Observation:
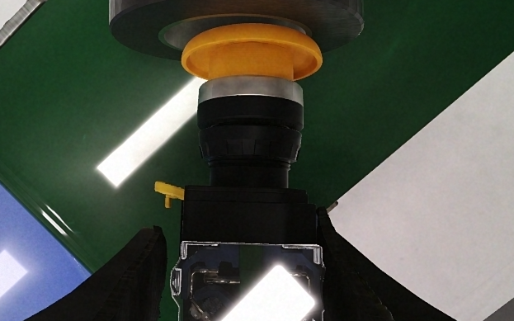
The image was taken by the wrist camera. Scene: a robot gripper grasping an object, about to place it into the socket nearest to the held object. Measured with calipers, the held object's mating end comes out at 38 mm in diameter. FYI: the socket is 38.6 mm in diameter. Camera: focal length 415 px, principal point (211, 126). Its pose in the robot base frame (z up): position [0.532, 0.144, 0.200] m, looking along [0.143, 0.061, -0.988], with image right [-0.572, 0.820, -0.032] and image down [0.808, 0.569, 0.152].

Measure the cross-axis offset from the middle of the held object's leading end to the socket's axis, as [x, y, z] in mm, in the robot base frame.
[2.5, -3.8, 0.5]
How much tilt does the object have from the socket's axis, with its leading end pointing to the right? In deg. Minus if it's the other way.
1
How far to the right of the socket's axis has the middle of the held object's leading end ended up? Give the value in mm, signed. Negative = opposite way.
5
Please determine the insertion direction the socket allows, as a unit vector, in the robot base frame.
[-0.80, -0.56, -0.21]
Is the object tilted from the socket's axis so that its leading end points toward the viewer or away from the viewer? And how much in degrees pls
8° away
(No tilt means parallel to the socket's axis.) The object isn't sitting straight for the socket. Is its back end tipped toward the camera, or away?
Toward
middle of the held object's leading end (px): (250, 46)
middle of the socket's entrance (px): (234, 38)
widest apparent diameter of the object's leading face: 129 px
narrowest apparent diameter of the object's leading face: 50 px
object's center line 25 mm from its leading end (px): (249, 135)
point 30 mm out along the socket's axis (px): (234, 147)
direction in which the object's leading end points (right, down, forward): [0.03, -0.98, 0.20]
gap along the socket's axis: 2 mm
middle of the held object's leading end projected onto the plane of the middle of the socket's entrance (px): (250, 39)
